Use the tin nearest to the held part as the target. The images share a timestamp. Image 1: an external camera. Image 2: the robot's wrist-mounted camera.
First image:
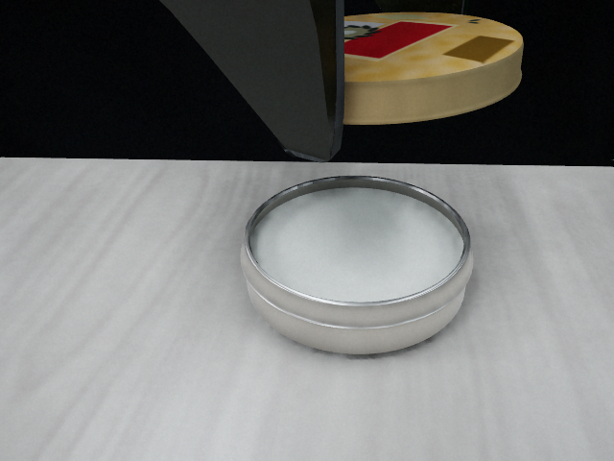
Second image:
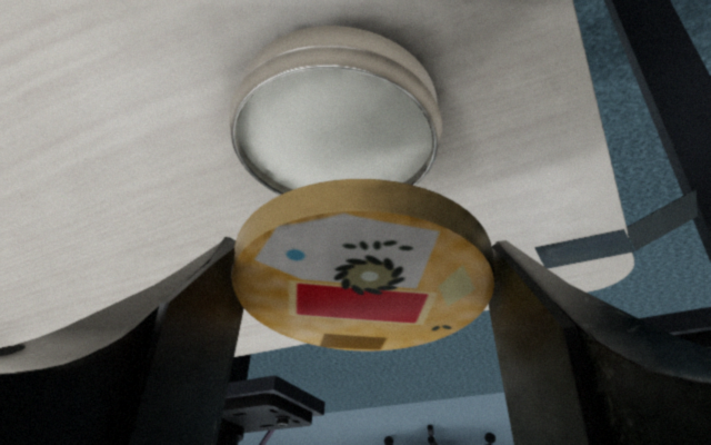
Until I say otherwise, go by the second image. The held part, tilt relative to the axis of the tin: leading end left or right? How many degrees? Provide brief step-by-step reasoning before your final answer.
Leading end at (362, 265)
10 mm back along its center line: (362, 297)
If it were straight, that would be at (361, 298)
The difference has a component of 0.4 px right
At about 3.77 px/mm, that's 0.4 / 3.77 = 0.1 mm
Its tail end leans asin(0.1 / 10) = 1° that way, so its leading end points left
Answer: 1 degree left
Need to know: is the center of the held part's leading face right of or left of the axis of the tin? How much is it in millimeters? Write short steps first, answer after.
Leading end at (362, 265), tin at (334, 149)
Gap along the axis ≈ 42.9 mm
Pushed straight on, it lands at (367, 150)
Its miss has a component of 32.9 px right
Scale that way ≈ 3.09 px/mm
Offset = 32.9 / 3.09 = 10.6 mm
Answer: 10.6 mm right
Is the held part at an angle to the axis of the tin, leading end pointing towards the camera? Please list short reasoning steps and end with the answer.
If it were straight, the held part would be seen about 59° from end-on
It's seen about 56° from end-on
Its tail end leans 59 - 56 = 3° towards the camera, so its leading end points away from the camera
Answer: No
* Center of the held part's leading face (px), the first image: (379, 76)
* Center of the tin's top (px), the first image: (355, 229)
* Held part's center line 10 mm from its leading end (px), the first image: (379, 37)
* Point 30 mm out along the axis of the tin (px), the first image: (357, 135)
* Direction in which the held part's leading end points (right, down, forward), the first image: [0.08, 0.85, 0.53]
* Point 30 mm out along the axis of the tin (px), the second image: (327, 225)
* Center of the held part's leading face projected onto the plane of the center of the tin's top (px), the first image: (373, 212)
